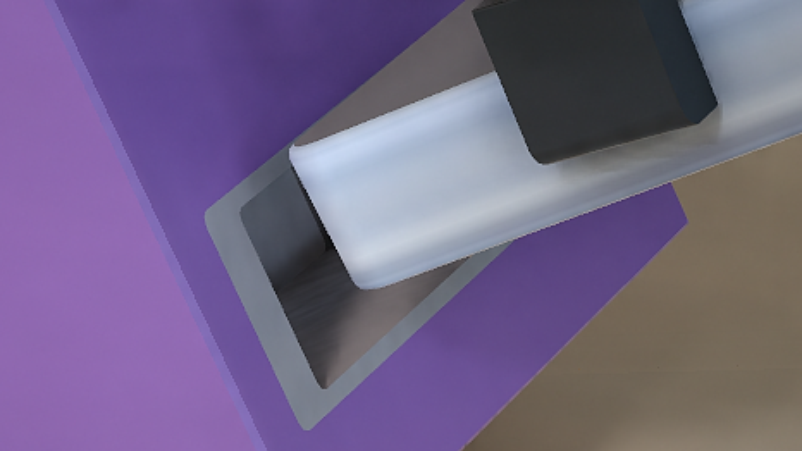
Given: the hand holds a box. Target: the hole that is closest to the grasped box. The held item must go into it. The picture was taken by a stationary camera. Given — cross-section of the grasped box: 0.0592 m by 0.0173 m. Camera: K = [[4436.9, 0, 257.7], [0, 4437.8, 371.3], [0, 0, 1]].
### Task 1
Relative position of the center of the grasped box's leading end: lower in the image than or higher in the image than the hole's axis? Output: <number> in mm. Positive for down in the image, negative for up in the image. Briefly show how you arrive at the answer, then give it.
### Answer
Leading end at (419, 132), hole at (406, 192)
Gap along the axis ≈ 7.3 mm
Pushed straight in, it lands at (367, 149)
Its miss has a component of 52.6 px up in the image
Scale that way ≈ 8.82 px/mm
Offset = 52.6 / 8.82 = 6.0 mm
So: -6.0

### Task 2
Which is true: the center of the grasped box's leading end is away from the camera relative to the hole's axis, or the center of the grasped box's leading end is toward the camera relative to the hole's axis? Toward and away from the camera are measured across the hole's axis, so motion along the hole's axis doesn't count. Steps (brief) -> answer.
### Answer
Leading end at (419, 132), hole at (406, 192)
Gap along the axis ≈ 7.3 mm
Pushed straight in, it lands at (367, 149)
Its miss has a component of 24.5 px toward the camera
Scale that way ≈ 4.73 px/mm
Offset = 24.5 / 4.73 = 5.2 mm
So: Toward

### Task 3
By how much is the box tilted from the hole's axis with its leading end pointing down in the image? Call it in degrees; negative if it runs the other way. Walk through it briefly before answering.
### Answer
Leading end at (419, 132)
30 mm back along its center line: (637, 47)
If it were straight, that would be at (643, 59)
The difference has a component of 12.7 px up in the image
At about 9.26 px/mm, that's 12.7 / 9.26 = 1.4 mm
Its tail end leans asin(1.4 / 30) = 3° that way, so its leading end points down in the image
So: 3

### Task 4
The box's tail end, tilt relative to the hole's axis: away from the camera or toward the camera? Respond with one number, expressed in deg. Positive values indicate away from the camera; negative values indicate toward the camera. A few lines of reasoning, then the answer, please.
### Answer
If it were straight, the box would be seen about 58° from end-on
It's seen about 57° from end-on
Its tail end leans 58 - 57 = 1° toward the camera, so its leading end points away from the camera
So: -1

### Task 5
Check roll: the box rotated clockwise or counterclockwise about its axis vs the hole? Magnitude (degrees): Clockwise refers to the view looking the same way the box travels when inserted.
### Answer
0°

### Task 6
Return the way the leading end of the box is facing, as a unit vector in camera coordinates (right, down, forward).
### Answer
[-0.77, 0.28, 0.58]

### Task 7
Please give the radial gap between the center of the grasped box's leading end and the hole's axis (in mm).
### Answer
7.9 mm
